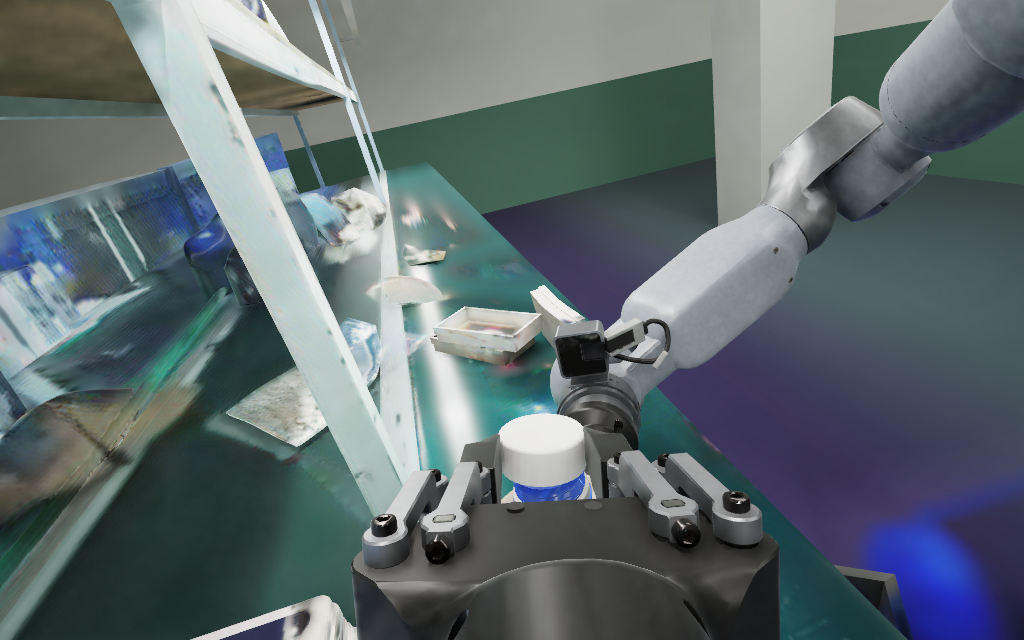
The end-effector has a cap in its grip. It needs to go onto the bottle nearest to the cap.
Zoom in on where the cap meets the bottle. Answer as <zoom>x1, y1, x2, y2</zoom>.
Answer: <zoom>460, 390, 610, 540</zoom>
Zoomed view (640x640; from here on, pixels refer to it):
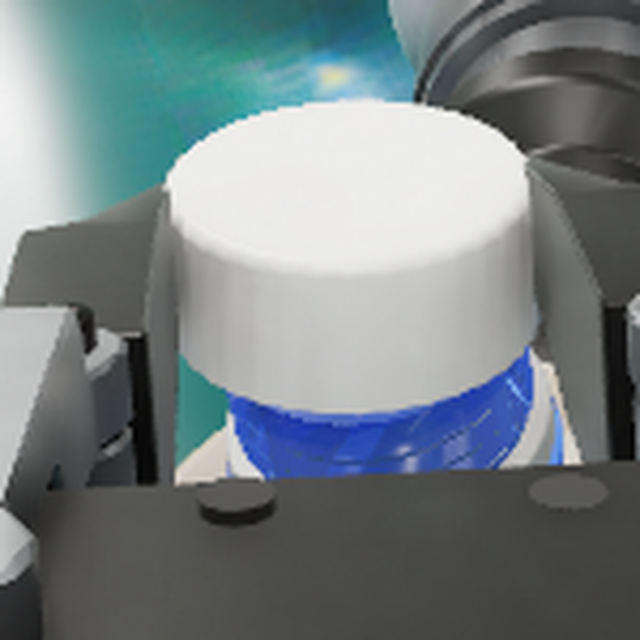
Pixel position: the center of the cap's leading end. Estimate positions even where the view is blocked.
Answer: (354, 313)
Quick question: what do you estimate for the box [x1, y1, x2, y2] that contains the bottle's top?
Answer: [224, 228, 513, 424]
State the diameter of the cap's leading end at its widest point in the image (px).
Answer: 369 px
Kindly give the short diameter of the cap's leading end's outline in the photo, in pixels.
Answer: 188 px
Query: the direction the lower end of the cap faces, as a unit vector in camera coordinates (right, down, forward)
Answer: [0.07, 0.97, 0.24]
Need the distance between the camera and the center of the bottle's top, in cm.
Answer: 24.2 cm
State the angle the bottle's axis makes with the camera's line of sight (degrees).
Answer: 51°
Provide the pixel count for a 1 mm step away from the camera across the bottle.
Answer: 6.4
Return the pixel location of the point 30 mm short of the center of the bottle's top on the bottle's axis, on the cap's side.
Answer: (317, 80)
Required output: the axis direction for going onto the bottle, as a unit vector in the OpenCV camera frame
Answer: [0.19, 0.90, 0.40]
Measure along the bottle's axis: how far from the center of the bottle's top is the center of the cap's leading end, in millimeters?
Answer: 6.2 mm
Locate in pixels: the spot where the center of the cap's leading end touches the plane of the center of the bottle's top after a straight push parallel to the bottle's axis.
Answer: (364, 361)
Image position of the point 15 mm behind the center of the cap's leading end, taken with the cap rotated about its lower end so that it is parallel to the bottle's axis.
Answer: (328, 192)
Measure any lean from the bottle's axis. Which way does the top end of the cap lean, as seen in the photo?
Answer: Right
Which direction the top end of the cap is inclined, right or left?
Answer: It is inclined to the right.
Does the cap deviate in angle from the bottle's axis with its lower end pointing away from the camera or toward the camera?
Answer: toward
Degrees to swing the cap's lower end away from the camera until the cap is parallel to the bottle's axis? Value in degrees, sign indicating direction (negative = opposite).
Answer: 9
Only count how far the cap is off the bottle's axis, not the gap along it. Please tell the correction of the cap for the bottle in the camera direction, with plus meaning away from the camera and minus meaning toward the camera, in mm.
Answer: +6.0 mm
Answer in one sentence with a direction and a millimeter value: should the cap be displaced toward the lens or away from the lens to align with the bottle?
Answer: It should be displaced 6.0 mm away from the lens.
